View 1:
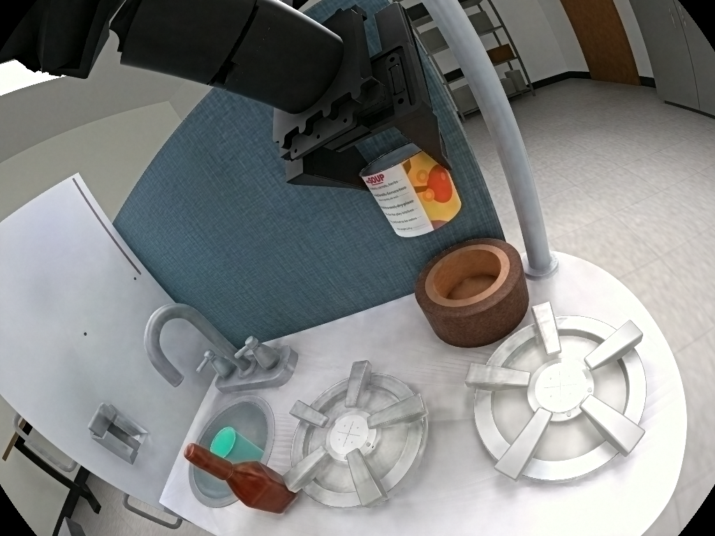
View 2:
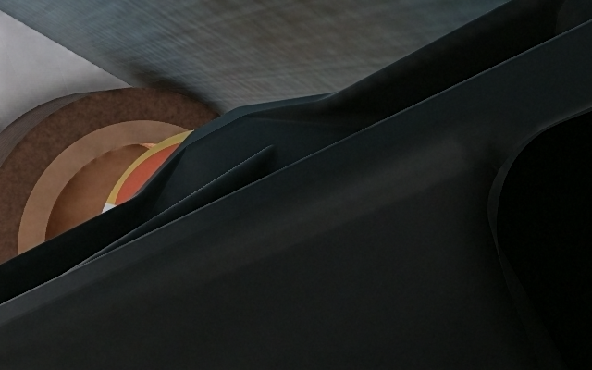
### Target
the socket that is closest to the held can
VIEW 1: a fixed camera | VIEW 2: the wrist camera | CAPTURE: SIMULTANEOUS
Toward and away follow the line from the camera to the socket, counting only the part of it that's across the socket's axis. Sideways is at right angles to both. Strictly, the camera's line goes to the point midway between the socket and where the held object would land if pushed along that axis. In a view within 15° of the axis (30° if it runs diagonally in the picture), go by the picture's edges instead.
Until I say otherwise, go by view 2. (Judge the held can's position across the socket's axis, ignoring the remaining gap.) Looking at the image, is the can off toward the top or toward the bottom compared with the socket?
It's off toward the top of the image.
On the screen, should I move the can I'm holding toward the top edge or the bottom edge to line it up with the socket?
bottom
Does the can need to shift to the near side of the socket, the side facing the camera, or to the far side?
far
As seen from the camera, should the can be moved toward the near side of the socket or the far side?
far
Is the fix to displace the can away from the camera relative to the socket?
Yes
